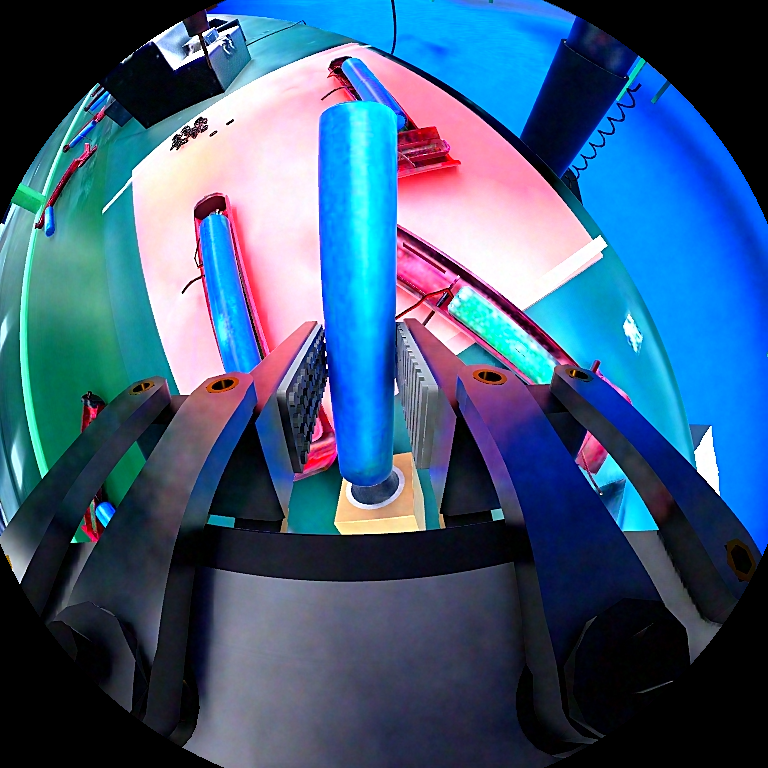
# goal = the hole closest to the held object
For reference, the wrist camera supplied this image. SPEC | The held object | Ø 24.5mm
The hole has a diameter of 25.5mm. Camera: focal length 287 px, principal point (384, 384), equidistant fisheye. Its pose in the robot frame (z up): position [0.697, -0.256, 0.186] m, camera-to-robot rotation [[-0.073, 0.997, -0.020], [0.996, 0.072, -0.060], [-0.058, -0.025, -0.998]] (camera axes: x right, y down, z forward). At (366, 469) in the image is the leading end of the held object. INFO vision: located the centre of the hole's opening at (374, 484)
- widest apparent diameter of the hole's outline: 50 px
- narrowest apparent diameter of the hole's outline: 36 px
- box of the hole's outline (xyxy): [350, 466, 399, 504]
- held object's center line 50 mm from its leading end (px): (361, 373)
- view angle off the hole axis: 44°
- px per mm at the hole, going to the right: 2.0
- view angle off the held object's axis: 44°
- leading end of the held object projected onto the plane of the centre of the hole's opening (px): (375, 490)
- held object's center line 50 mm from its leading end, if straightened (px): (329, 376)

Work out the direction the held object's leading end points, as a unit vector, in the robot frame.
[0.87, 0.03, -0.50]

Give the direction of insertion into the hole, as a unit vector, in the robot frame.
[0.82, 0.28, -0.50]

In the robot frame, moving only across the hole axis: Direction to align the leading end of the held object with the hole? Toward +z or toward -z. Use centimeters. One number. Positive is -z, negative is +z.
0.34

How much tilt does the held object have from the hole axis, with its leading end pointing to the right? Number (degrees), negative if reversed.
-13

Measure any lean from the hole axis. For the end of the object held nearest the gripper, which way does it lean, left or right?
right

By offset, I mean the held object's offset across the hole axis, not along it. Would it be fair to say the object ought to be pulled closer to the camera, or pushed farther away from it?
pushed

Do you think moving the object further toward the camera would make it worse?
Yes

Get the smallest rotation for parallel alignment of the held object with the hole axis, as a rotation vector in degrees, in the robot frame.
[7, 1, 12]

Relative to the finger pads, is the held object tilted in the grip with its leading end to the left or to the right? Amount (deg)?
0°
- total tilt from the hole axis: 14°
